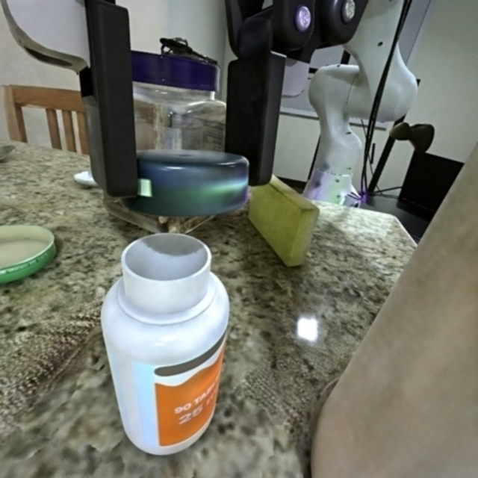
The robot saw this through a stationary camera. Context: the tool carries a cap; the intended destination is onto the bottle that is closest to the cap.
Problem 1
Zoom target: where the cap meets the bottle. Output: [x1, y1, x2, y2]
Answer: [50, 130, 280, 360]
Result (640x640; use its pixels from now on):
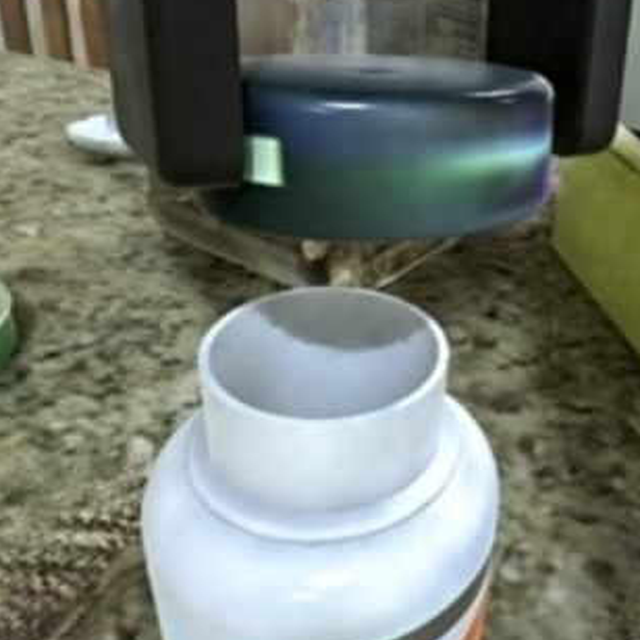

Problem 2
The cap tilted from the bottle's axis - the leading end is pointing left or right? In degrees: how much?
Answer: right, 3 degrees

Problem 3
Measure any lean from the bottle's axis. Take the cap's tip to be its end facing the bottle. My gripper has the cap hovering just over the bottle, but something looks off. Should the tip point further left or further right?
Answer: Further left.

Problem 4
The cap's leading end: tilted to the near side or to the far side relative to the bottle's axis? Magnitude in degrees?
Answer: near side, 8 degrees

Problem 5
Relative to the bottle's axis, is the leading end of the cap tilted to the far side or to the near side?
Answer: near side
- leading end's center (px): [378, 189]
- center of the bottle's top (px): [328, 346]
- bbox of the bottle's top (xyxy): [198, 285, 449, 427]
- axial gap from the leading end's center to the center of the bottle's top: 22.4 mm
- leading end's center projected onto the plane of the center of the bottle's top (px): [375, 345]
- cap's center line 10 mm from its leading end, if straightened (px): [380, 105]
